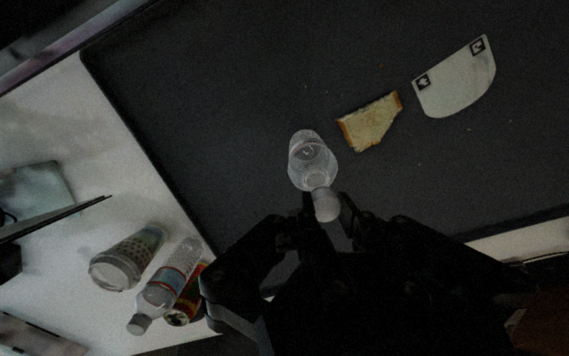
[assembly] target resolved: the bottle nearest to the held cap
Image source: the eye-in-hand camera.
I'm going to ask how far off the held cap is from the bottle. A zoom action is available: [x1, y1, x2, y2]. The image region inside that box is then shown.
[280, 130, 380, 230]
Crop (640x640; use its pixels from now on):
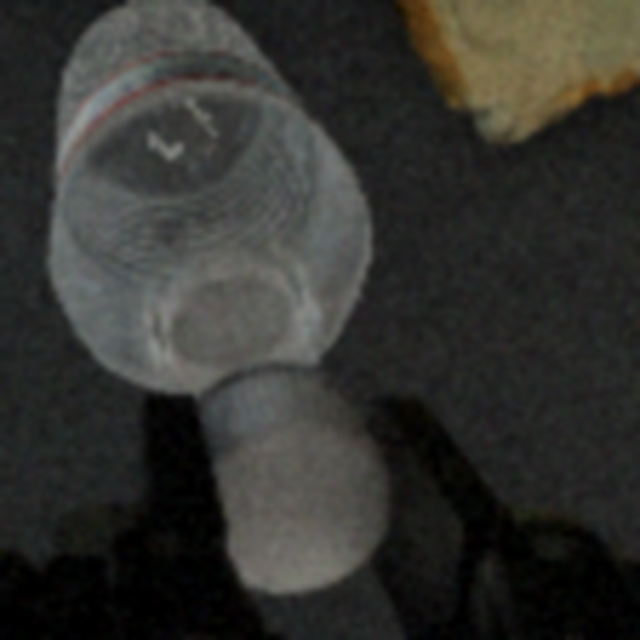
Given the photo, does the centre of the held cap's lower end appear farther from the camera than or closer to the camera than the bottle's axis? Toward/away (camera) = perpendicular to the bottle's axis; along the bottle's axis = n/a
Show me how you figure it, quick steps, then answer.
Leading end at (271, 450), bottle at (236, 342)
Gap along the axis ≈ 27.8 mm
Pushed straight on, it lands at (246, 368)
Its miss has a component of 27.1 px farther from the camera
Scale that way ≈ 5.8 px/mm
Offset = 27.1 / 5.8 = 4.7 mm
Answer: farther
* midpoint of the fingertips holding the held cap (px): (274, 459)
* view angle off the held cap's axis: 29°
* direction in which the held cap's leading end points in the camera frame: [0.01, -0.35, 0.94]
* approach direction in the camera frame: [0.04, -0.36, 0.93]
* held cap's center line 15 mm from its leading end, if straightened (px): (288, 506)
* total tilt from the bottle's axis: 2°
